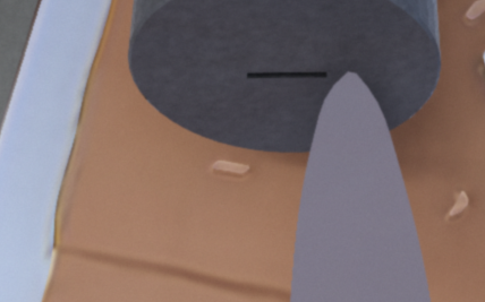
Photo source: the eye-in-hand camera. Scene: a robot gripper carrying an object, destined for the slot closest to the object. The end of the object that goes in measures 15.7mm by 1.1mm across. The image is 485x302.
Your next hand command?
Swing the object's back end 21° further from the camera, pivoting on its leading end. Move the object 12.9 mm to the left and 9.5 mm further from the camera. Then push it straight in.
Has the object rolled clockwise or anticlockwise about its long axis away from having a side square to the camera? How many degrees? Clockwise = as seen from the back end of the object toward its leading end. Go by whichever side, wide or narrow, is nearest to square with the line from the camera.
2° clockwise
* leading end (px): (350, 73)
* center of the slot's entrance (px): (286, 75)
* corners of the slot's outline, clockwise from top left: (245, 72), (326, 71), (327, 77), (246, 78)
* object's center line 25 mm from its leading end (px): (353, 153)
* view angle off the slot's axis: 55°
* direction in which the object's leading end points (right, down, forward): [-0.04, -0.67, 0.74]
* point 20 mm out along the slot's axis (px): (285, 158)
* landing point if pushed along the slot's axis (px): (350, 48)
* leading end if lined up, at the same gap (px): (286, 100)
